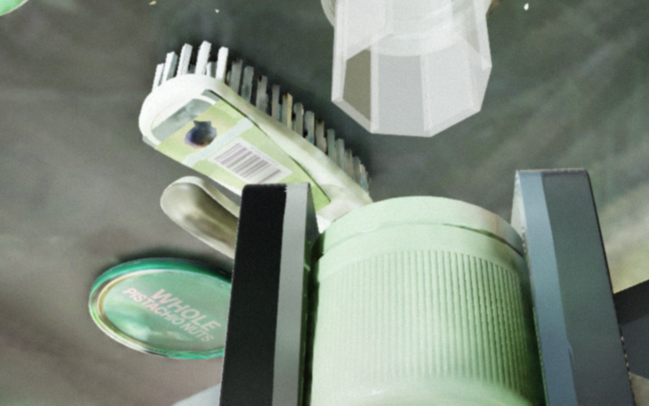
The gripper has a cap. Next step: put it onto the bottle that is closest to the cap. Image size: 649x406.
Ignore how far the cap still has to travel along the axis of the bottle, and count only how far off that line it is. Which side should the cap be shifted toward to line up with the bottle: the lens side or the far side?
the lens side
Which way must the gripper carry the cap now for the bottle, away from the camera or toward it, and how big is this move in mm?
Toward the camera, 5 mm.
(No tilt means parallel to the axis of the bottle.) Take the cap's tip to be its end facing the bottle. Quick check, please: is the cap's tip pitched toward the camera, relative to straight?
No
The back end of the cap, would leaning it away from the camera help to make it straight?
Yes
